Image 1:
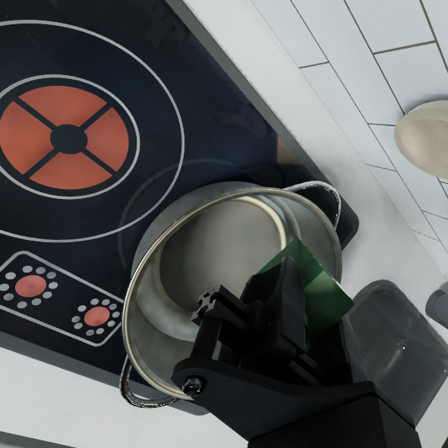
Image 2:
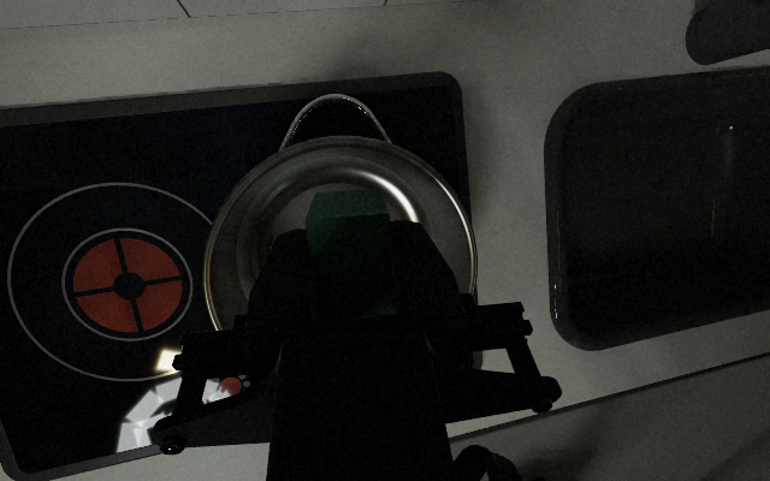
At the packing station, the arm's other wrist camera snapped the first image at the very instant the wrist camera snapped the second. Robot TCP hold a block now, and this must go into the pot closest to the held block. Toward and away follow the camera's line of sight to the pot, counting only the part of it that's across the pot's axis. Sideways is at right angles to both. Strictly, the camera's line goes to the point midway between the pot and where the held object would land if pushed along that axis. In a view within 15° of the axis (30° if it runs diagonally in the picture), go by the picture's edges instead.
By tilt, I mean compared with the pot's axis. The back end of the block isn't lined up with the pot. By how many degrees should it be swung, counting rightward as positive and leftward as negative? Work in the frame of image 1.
+10°

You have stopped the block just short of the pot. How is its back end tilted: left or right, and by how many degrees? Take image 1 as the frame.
Left, 10°

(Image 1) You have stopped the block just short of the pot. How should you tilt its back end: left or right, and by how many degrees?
Right, 10°

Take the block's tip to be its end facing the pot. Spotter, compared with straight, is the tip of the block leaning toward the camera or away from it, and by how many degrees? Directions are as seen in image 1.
Away from the camera, 6°

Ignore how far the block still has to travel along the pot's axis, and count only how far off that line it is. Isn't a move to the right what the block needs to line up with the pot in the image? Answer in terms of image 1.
No

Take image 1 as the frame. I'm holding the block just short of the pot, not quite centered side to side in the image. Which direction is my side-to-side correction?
Leftward.
